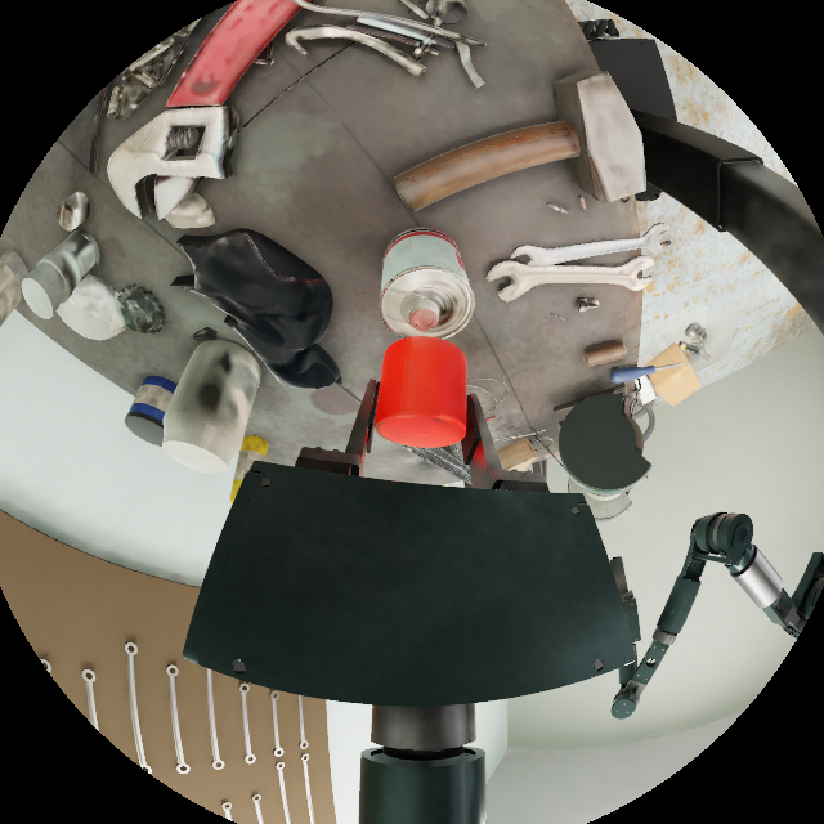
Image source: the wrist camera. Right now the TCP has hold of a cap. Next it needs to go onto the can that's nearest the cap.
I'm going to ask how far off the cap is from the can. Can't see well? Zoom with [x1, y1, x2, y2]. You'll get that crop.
[320, 310, 520, 510]
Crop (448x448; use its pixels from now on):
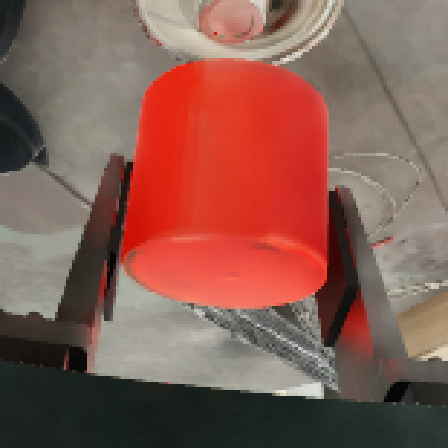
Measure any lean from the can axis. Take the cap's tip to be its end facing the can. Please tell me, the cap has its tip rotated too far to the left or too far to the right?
Too far to the right.
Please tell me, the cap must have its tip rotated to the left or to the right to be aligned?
To the left.
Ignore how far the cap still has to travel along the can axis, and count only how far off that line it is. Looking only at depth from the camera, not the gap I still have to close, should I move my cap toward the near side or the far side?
Toward the near side.
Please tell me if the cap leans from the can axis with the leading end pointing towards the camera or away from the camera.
towards
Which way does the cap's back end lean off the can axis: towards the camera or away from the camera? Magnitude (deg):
away, 8 degrees
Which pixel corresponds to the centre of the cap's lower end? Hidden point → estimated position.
(234, 117)
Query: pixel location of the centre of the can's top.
(230, 21)
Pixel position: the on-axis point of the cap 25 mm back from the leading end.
(229, 190)
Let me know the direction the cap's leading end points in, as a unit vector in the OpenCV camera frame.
[0.08, -0.90, 0.43]
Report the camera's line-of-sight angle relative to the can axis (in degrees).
39 degrees
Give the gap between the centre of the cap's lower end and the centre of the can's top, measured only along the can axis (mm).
30.6 mm
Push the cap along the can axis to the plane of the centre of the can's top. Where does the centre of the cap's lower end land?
(229, 49)
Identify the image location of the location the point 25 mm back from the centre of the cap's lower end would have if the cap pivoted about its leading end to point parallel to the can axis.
(238, 183)
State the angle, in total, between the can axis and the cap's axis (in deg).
10 degrees
